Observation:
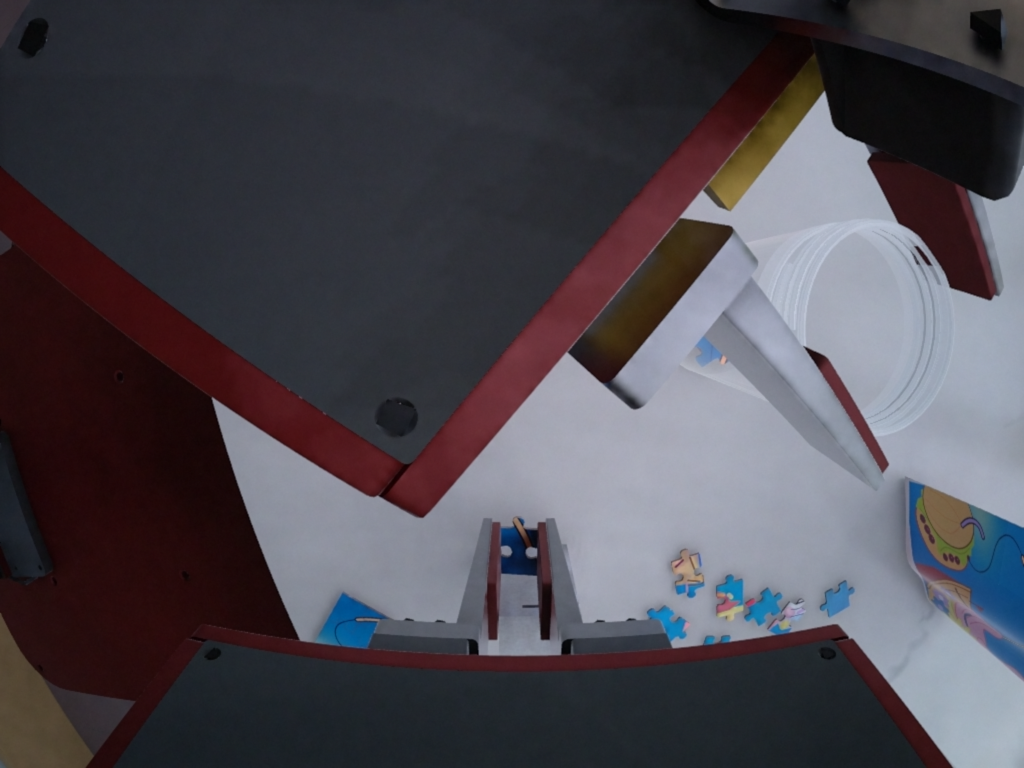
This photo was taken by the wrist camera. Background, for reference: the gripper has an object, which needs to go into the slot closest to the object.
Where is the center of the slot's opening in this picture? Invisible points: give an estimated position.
(543, 606)
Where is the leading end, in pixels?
(518, 574)
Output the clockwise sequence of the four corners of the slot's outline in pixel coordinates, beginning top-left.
(522, 604), (563, 603), (563, 606), (522, 608)
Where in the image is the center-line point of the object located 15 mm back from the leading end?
(518, 540)
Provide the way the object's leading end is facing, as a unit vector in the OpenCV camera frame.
[0.01, 0.98, 0.20]
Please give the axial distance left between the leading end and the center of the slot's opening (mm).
9.8
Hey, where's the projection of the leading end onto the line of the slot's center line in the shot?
(543, 584)
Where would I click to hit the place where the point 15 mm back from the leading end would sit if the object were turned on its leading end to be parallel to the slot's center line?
(518, 539)
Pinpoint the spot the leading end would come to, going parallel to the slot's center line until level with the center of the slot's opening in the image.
(519, 595)
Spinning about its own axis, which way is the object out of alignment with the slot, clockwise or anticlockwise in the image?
It's out clockwise.
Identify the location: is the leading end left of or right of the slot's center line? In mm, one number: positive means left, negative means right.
9.1
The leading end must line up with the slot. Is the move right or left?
right
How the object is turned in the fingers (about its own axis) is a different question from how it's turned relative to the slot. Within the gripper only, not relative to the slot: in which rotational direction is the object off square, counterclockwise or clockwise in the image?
Clockwise
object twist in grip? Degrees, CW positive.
+7.2°
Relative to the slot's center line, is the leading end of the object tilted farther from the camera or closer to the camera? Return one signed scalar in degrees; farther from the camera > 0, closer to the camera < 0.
2.6
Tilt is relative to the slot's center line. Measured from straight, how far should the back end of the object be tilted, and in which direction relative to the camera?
2.6°, away from the camera
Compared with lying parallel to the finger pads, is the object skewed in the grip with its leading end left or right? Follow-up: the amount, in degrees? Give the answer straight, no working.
0.2° right
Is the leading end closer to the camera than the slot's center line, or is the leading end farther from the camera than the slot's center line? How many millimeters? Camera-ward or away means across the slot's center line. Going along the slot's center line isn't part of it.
8.0 mm farther
